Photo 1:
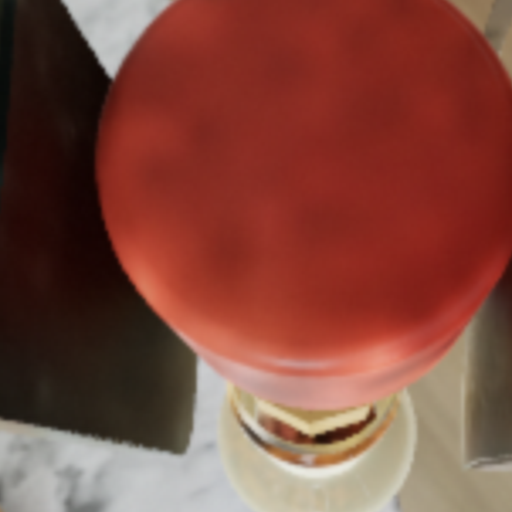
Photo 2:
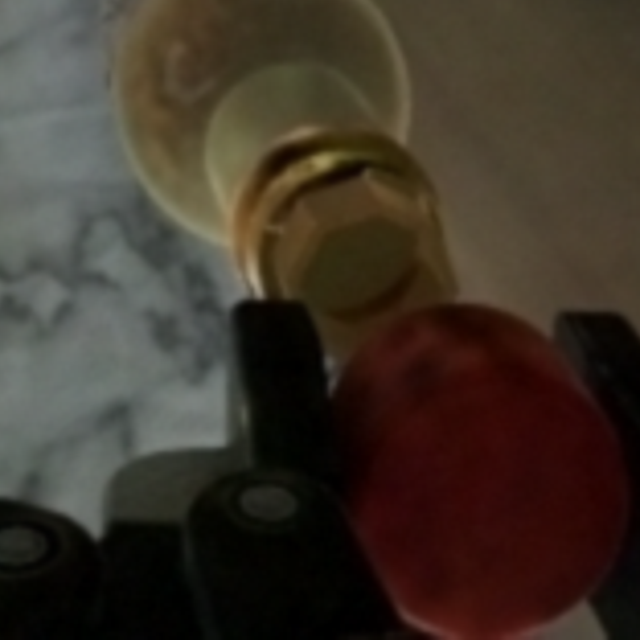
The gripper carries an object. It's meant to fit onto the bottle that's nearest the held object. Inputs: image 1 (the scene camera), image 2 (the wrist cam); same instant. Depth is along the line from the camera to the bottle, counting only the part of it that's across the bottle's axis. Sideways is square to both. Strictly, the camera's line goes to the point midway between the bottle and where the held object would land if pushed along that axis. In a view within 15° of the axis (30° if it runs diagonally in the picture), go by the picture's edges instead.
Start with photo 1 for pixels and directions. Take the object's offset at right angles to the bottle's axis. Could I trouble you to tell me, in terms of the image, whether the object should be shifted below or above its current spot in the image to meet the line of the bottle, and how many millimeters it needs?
Above, 2 mm
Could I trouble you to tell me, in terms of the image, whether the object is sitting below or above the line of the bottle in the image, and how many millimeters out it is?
Below, 2 mm
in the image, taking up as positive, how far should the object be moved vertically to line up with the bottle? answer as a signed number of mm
+2 mm
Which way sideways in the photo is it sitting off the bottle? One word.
right
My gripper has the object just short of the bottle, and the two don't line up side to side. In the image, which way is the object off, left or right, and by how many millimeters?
Right, 1 mm
